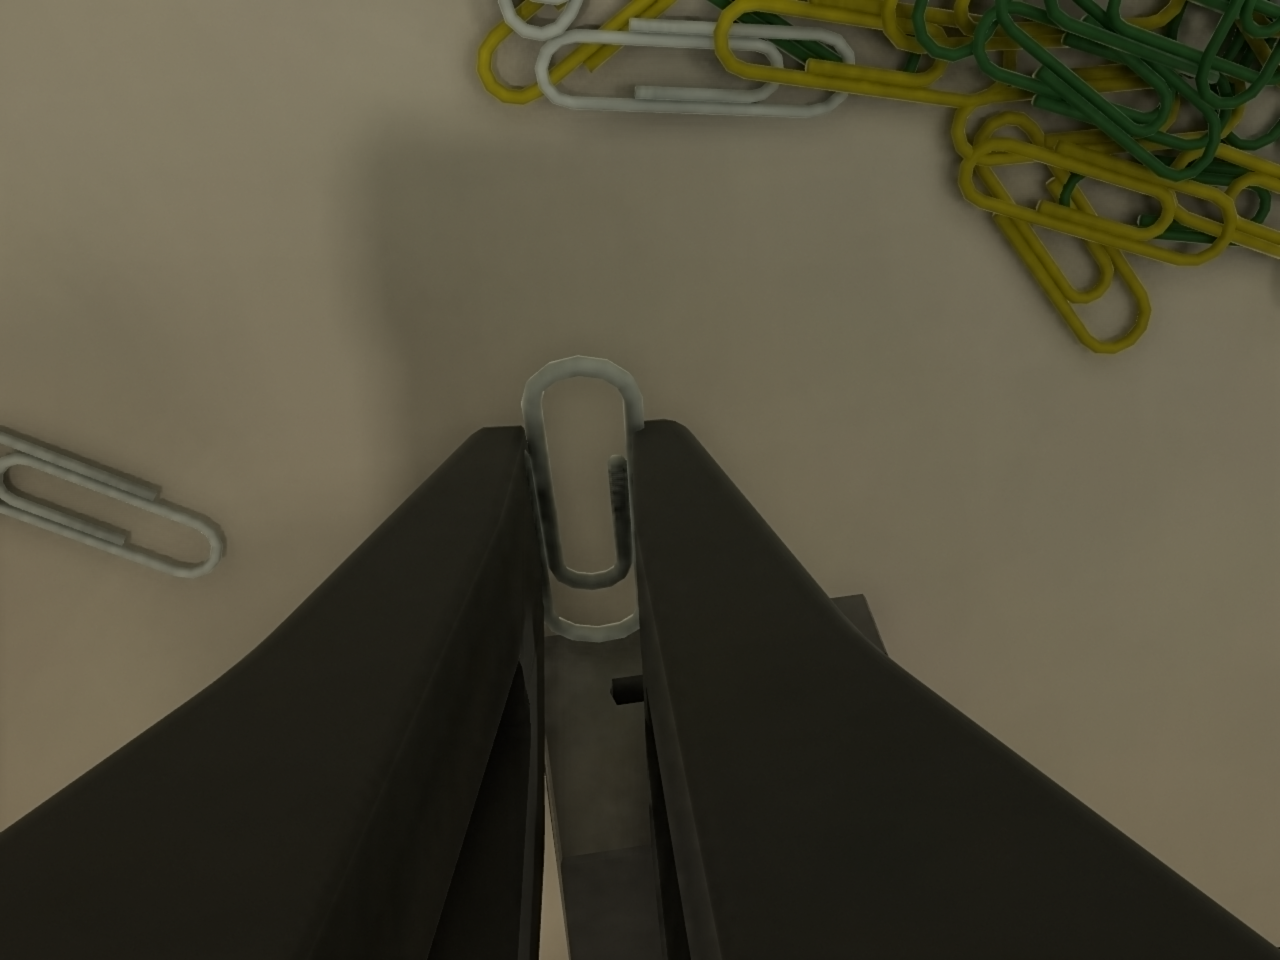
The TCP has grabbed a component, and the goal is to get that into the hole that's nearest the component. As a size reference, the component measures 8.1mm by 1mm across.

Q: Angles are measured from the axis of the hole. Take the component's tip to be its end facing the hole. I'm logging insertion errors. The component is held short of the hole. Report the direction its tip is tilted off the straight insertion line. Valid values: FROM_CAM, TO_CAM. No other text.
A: FROM_CAM

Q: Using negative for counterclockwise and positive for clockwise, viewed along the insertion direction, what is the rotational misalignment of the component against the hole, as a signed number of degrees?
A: +7°

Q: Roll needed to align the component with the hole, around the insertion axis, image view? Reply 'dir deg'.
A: ccw 7

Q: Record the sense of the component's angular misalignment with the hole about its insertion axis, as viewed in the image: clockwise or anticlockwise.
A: clockwise

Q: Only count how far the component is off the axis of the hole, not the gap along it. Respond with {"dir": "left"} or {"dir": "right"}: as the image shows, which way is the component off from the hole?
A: {"dir": "left"}

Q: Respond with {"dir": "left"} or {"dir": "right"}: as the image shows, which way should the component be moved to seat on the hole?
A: {"dir": "right"}

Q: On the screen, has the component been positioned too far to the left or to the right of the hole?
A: It has been positioned too far to the left.
